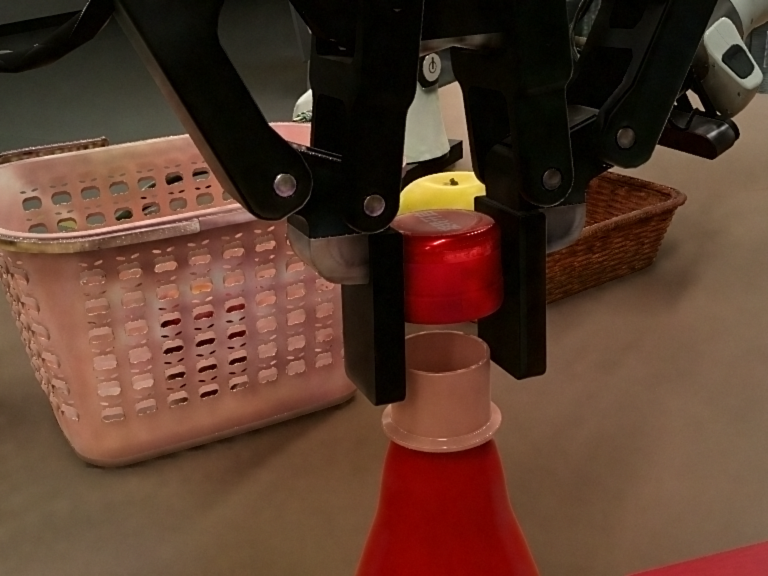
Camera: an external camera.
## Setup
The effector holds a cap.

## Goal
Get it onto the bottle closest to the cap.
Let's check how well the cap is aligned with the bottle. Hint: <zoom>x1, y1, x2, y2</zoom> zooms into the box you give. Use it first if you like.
<zoom>330, 200, 580, 450</zoom>
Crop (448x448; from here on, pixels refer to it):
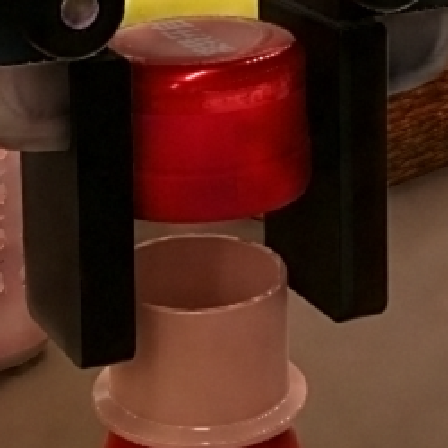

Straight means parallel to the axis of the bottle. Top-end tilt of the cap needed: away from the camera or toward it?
The top end needs tilting 4° toward the camera.

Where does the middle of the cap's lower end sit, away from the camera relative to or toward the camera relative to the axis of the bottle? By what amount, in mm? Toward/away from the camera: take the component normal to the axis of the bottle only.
2.2 mm toward

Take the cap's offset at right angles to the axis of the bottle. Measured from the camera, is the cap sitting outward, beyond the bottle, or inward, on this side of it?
Inward

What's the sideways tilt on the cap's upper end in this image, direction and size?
Left, 2°

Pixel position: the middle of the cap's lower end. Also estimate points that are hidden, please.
x=199, y=185

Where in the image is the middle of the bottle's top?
x=195, y=270

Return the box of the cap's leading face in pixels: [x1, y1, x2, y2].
[88, 150, 311, 224]

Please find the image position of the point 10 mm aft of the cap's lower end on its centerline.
x=195, y=109

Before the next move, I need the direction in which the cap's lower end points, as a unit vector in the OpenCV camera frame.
[0.07, 0.95, 0.31]

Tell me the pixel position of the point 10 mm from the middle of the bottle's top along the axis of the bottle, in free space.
x=194, y=199

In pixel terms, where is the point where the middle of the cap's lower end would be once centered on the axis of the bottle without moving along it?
x=193, y=179

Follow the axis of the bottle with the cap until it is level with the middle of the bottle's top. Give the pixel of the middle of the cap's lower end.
x=201, y=277

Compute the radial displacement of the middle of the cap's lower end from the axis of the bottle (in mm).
2.2

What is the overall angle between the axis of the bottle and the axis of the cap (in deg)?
4
